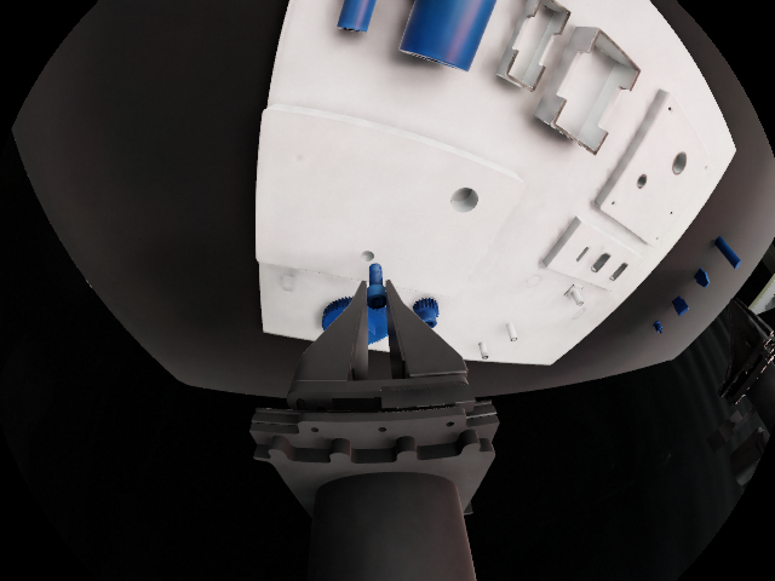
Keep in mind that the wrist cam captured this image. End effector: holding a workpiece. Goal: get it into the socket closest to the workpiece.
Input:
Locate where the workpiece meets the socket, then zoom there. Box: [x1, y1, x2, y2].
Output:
[320, 220, 450, 350]
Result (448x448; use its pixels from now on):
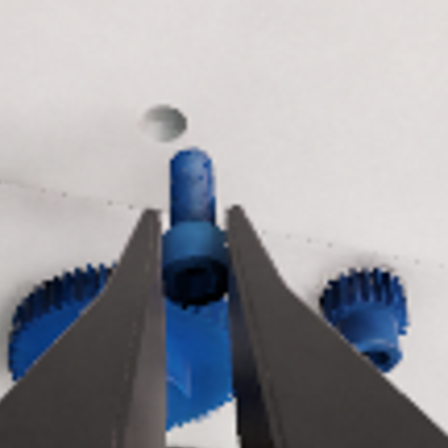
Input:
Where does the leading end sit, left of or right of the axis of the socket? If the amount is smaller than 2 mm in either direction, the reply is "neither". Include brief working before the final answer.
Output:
Leading end at (191, 164), socket at (162, 124)
Gap along the axis ≈ 13.3 mm
Pushed straight in, it lands at (191, 117)
Its miss has a component of 28.5 px right
Scale that way ≈ 5.24 px/mm
Offset = 28.5 / 5.24 = 5.4 mm
So: right
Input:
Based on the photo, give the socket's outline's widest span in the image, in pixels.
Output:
46 px
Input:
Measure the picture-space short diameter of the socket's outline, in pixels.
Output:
36 px
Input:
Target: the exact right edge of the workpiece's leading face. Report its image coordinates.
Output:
(213, 164)
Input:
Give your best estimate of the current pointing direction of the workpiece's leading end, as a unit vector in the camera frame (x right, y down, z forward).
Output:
[-0.05, -0.72, 0.69]
